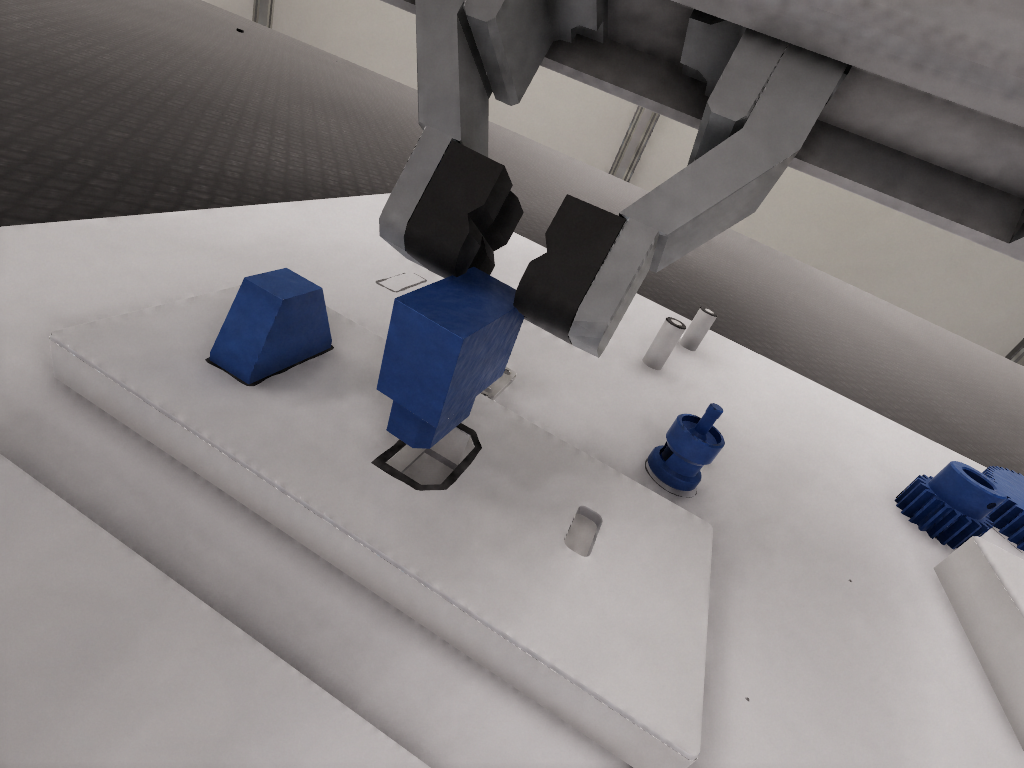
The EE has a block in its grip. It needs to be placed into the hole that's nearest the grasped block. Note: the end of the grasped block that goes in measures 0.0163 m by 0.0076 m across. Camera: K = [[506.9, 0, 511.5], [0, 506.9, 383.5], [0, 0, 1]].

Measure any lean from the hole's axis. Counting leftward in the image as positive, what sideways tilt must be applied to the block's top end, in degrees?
-2.2°
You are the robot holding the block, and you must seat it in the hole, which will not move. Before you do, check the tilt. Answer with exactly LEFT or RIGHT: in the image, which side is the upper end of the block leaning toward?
LEFT
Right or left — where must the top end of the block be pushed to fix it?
It must be pushed to the right.
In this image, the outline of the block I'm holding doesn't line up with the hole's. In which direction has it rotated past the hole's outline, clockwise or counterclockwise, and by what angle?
Clockwise, 4.0°.
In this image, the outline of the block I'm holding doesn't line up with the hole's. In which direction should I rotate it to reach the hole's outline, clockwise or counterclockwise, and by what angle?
Counterclockwise, 4.0°.
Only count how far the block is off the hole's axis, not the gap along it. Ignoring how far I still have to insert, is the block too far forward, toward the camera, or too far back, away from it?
It's too far back.
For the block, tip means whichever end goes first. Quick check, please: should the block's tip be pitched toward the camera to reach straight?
Yes
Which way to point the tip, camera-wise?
Toward the camera.
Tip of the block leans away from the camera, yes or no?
Yes
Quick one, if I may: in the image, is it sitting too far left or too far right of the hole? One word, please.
left
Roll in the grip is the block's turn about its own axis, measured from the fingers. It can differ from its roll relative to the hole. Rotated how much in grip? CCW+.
-3.2°
